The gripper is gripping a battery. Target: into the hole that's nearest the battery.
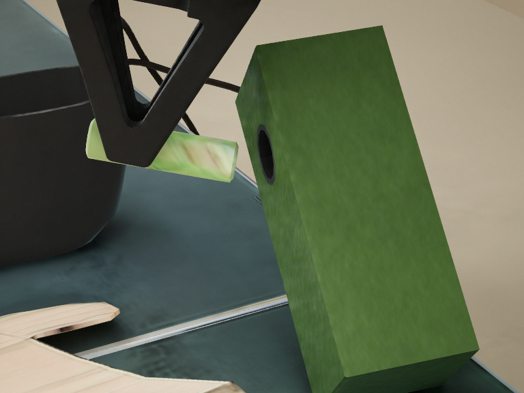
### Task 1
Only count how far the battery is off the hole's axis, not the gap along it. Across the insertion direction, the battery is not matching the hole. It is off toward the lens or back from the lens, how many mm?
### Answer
Back from the lens, 4.5 mm.
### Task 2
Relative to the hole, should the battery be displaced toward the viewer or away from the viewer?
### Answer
Toward the viewer
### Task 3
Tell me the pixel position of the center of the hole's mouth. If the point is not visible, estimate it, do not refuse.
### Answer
[266, 154]
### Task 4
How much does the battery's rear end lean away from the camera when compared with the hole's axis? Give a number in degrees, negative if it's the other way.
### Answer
14
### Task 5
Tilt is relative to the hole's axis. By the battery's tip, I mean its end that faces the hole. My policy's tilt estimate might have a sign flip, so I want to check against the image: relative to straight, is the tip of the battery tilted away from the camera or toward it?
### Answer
The tip is tilted toward the camera.
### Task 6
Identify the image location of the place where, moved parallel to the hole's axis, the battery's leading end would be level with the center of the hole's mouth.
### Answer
[263, 157]
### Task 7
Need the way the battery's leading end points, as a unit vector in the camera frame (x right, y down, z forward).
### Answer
[0.99, 0.17, 0.00]
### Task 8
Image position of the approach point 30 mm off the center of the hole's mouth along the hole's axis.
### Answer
[179, 169]
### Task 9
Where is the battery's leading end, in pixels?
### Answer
[236, 162]
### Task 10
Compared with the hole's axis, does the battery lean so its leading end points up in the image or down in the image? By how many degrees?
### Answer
down, 20°
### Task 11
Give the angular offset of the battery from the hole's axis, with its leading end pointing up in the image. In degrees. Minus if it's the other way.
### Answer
-20
